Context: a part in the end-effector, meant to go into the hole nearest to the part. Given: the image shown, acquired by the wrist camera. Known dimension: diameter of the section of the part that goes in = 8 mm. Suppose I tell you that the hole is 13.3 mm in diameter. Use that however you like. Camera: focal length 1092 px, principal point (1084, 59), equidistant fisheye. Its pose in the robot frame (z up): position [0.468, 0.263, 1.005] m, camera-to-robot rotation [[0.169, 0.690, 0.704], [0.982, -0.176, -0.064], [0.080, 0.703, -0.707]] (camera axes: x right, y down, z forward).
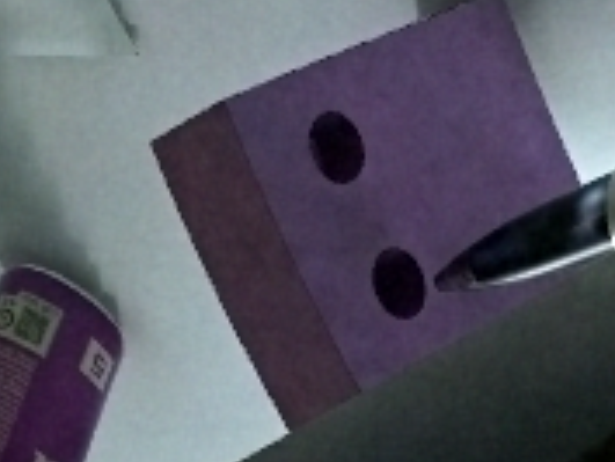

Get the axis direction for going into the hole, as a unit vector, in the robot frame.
[0.17, -0.98, 0.00]
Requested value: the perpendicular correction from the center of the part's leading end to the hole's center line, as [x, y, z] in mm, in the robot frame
[-1.2, -0.2, -1.6]
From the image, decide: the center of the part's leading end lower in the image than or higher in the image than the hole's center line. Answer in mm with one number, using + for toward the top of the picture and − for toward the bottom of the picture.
-2.0
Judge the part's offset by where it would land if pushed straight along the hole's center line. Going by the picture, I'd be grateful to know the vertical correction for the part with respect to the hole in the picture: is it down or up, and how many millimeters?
Up, 2.0 mm
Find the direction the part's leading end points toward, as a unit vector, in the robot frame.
[0.28, -0.96, -0.03]
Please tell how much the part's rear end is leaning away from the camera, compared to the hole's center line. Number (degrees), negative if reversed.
-5.6
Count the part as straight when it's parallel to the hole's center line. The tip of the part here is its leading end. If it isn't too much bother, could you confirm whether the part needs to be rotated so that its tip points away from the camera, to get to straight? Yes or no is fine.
No
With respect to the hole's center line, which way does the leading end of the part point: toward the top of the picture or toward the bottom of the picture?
Down
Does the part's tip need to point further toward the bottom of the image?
No
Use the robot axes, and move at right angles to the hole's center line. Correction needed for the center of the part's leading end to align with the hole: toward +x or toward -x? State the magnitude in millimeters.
1.2 mm -x
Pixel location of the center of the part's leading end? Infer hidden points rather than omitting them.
(440, 282)
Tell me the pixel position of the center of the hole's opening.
(399, 283)
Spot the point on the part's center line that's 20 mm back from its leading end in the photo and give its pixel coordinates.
(507, 255)
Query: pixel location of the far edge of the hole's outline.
(423, 276)
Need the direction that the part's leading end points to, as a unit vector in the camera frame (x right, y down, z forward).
[-0.90, 0.34, 0.28]
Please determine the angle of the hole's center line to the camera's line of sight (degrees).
41.6
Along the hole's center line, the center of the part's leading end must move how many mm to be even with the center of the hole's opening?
11.4 mm
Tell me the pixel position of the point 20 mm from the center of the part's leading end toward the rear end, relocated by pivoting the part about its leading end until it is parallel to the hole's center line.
(516, 260)
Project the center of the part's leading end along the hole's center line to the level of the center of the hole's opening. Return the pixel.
(401, 293)
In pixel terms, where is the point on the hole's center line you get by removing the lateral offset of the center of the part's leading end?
(438, 271)
